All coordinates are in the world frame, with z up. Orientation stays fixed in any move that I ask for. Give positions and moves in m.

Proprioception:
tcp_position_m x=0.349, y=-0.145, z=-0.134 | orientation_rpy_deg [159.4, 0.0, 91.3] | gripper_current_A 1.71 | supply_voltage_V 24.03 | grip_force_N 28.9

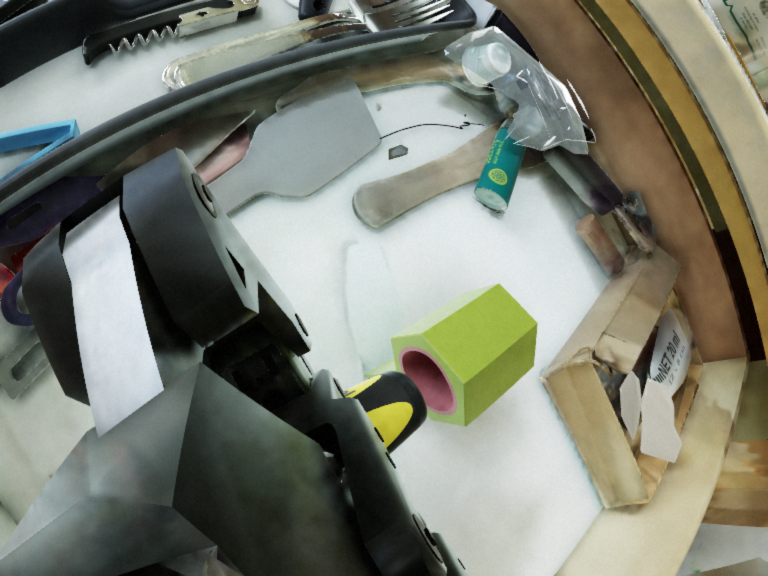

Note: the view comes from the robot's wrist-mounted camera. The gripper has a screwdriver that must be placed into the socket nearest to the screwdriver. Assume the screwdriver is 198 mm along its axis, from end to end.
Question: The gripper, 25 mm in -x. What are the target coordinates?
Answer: x=0.324, y=-0.145, z=-0.134
